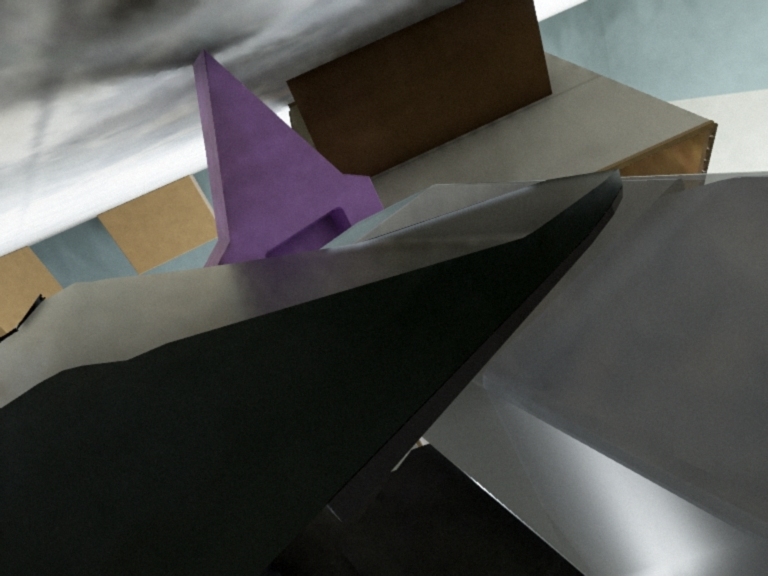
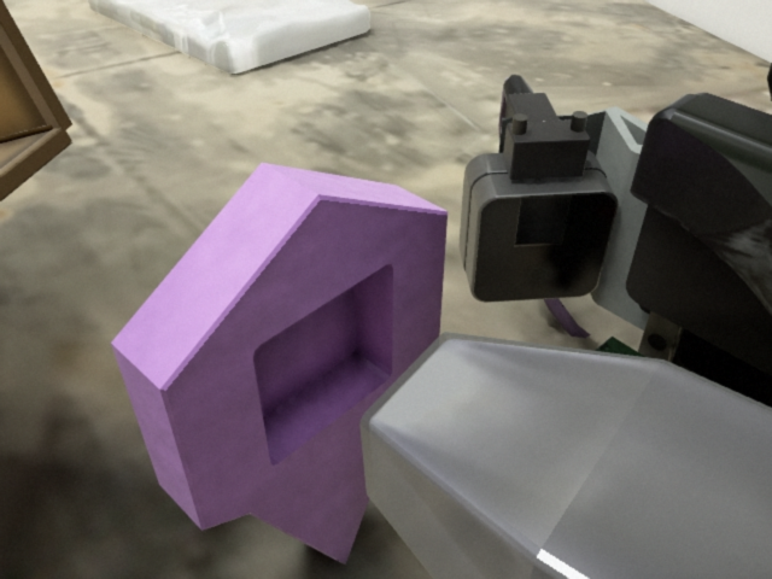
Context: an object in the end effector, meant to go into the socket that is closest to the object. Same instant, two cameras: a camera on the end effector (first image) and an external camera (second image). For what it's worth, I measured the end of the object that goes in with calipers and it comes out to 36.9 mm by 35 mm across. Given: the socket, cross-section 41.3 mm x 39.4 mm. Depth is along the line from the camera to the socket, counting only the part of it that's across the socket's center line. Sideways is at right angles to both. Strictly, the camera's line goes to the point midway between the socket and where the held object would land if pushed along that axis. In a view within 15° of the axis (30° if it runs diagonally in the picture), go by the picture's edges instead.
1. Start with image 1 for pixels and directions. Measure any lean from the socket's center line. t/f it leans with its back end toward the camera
true
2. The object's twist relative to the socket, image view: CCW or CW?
CCW
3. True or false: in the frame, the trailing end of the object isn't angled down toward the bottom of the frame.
False
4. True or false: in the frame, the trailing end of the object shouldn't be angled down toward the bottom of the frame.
True
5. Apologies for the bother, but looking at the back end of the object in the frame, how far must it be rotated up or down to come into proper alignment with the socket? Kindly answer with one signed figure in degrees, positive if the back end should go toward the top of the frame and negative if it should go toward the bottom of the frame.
+5°
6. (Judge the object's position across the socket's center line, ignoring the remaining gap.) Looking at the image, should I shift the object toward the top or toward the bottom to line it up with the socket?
Shift it toward the top of the image.
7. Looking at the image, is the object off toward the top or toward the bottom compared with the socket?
It's off toward the bottom of the image.
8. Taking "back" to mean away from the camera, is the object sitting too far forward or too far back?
too far forward
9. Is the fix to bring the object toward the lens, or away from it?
Away from the lens, 1.9 mm.
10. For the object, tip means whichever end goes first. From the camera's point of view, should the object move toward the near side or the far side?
Toward the far side.
